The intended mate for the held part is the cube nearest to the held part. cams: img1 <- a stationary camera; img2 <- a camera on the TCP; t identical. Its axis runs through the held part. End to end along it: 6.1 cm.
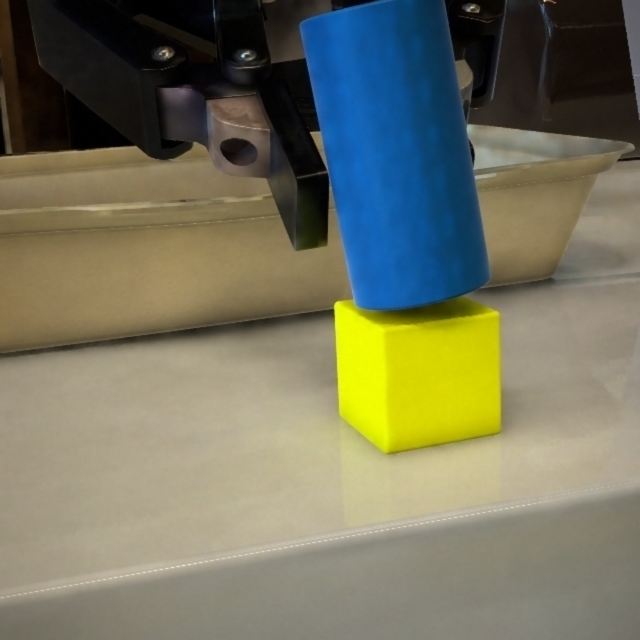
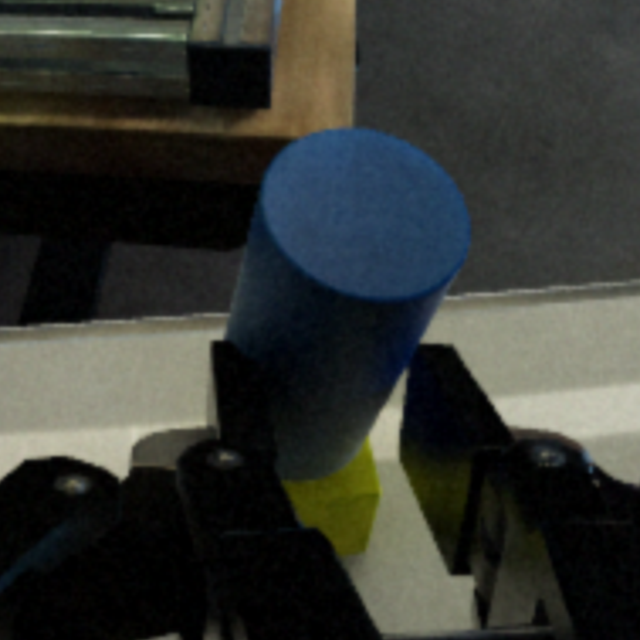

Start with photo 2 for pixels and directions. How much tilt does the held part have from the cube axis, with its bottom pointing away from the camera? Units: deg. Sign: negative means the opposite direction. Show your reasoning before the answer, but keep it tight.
If it were straight, the held part would be seen about 31° from end-on
It's seen about 28° from end-on
Its top leans 31 - 28 = 3° towards the camera, so its bottom points away from the camera
Answer: +3
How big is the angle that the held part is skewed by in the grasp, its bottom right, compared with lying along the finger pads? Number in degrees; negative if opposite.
-3
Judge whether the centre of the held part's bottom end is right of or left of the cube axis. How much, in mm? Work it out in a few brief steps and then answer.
Bottom at [290, 407], cube at [294, 437]
Gap along the axis ≈ 4.0 mm
Pushed straight on, it lands at [290, 419]
Its miss has a component of 5.9 px left
Scale that way ≈ 5.33 px/mm
Offset = 5.9 / 5.33 = 1.1 mm
Answer: left, 1.1 mm
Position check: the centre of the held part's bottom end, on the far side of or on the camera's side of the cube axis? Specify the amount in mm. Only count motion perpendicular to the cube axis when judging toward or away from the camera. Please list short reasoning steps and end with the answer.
Photo 2: bottom at [290, 407], cube at [294, 437]
Photo 1: bottom at [422, 291], cube at [414, 305]
Let g be the gap along the axis, d the offset away from photo 2's camera, and s the offset to the right in photo 2
s ≈ -1.1 mm
In photo 2 it looks 5.5 mm out along the axis: 0.49 g + 0.87 d + 0.01 s = 5.5
In photo 1 it looks 3.0 mm out along the axis: 0.97 g - 0.24 d - 0.05 s = 3.0
Solving: g = 4.0 mm, d = 4.1 mm
Answer: far side, 4.1 mm
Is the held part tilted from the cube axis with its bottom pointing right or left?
left
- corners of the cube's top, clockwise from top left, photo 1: [332, 300], [443, 285], [502, 311], [380, 329]
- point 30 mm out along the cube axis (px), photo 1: [411, 169]
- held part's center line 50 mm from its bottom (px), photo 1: [376, 59]
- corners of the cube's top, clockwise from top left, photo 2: [209, 383], [353, 365], [384, 494], [229, 515]
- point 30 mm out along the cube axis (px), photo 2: [301, 346]
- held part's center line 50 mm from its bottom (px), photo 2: [354, 254]
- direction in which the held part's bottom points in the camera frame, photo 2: [-0.13, 0.56, 0.82]
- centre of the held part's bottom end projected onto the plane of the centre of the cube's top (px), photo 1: [423, 309]
